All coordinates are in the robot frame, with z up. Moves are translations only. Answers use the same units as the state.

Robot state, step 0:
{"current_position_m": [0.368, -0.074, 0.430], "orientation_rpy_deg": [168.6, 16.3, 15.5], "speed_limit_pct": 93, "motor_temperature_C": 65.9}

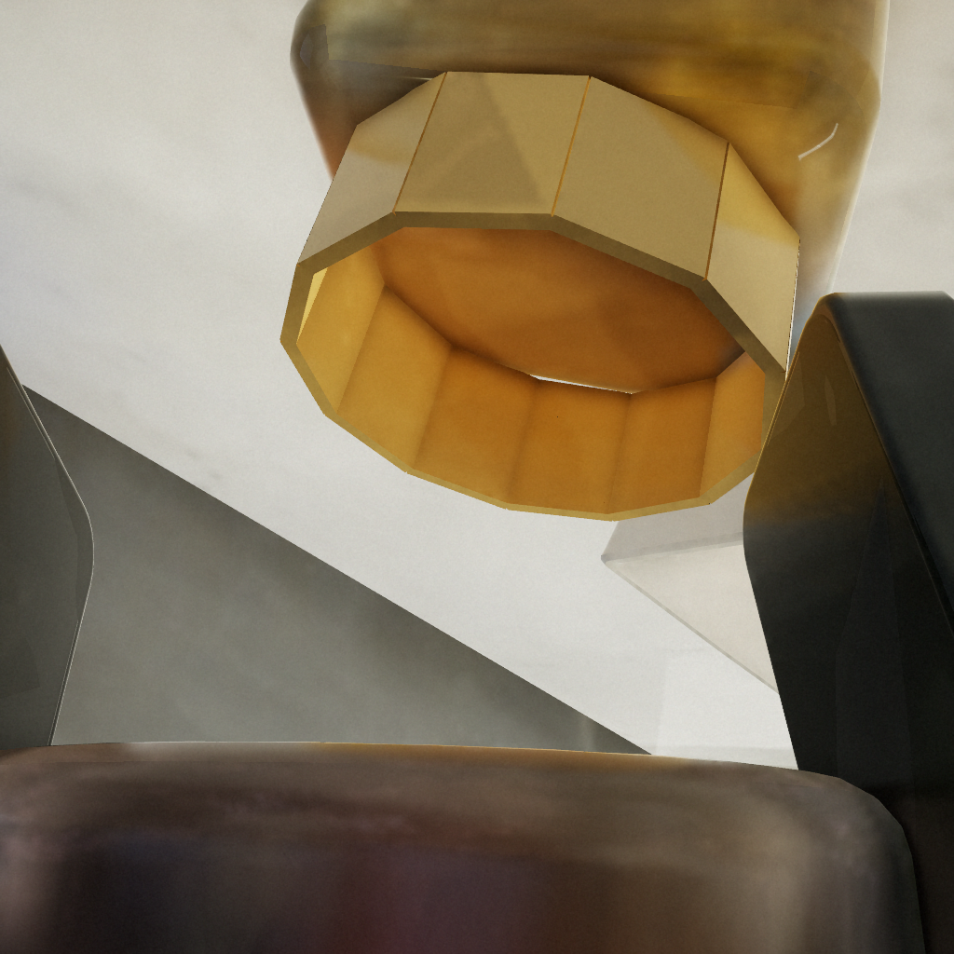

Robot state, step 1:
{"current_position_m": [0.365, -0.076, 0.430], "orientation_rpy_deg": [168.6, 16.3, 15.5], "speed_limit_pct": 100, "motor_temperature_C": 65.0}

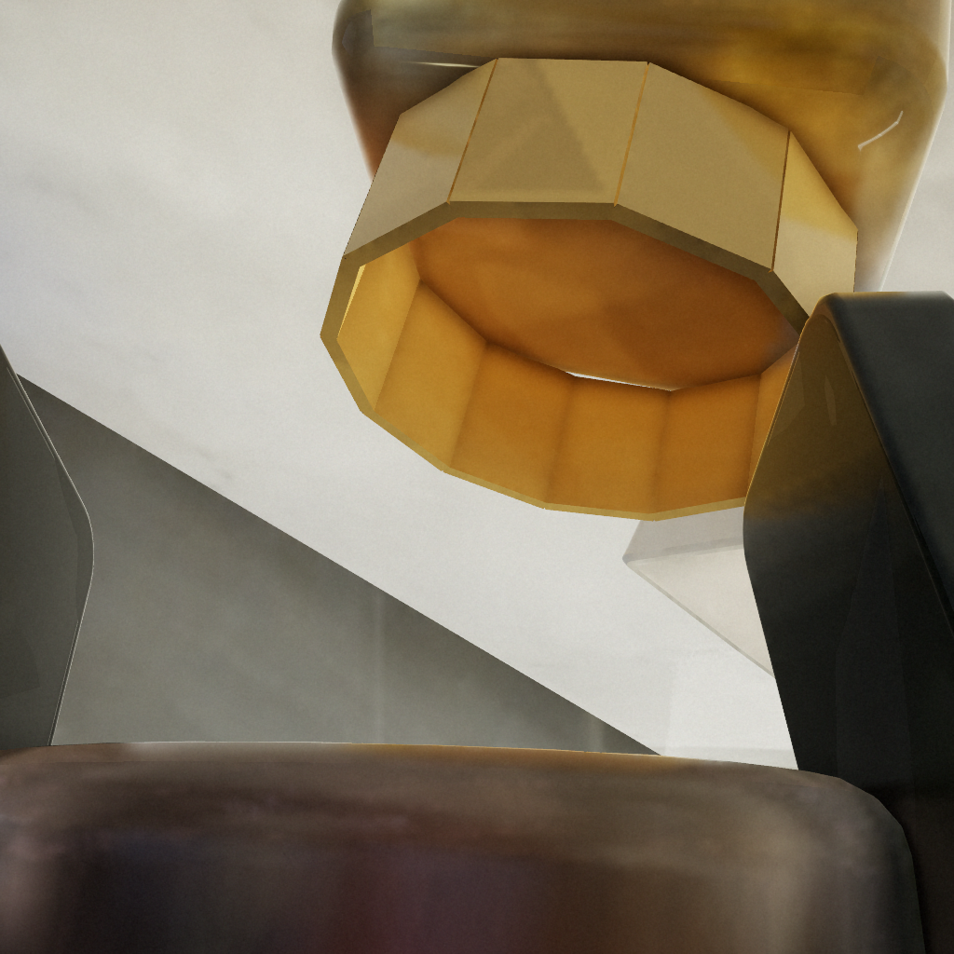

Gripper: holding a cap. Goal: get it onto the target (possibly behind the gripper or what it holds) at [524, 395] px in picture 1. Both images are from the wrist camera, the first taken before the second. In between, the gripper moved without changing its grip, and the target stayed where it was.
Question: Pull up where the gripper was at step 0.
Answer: [0.368, -0.074, 0.430]
